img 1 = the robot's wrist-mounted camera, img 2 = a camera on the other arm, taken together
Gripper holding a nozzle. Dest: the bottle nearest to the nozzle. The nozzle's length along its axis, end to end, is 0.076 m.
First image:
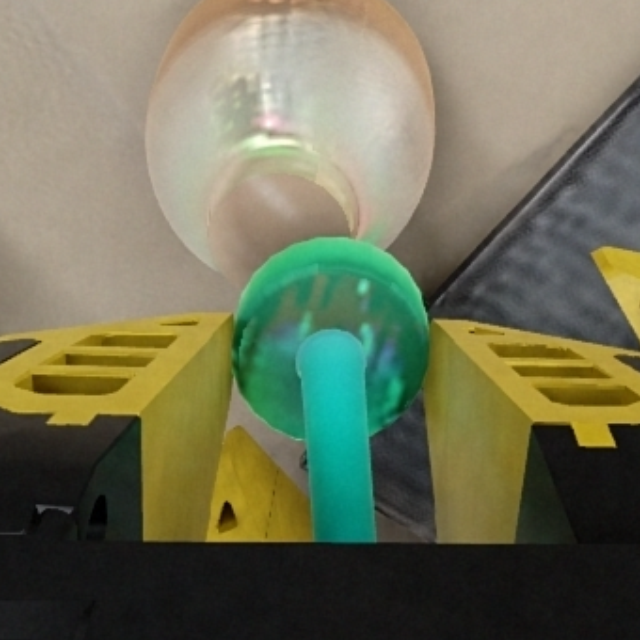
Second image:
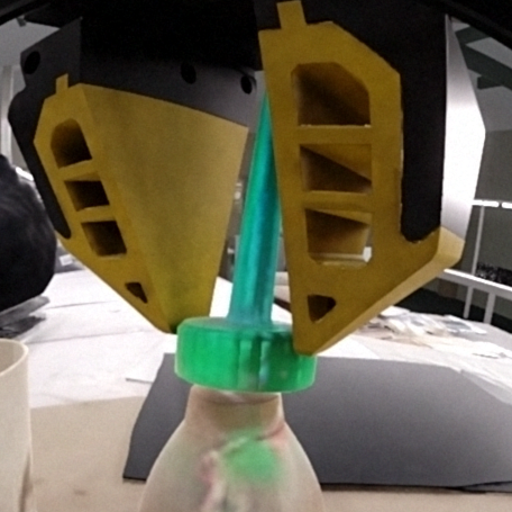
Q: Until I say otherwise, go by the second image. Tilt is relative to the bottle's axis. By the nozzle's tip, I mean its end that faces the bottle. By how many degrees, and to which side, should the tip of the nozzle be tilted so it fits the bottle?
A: 2° to the right
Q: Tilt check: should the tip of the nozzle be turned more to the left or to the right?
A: right
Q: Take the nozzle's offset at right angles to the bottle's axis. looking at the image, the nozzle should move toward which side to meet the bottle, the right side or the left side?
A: the left side
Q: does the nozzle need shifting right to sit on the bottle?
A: no
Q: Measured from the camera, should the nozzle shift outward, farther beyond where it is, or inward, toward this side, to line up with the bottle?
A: Outward
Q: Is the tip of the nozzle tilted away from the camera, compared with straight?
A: No
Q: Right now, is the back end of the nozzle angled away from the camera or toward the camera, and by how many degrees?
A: Away from the camera, 5 degrees
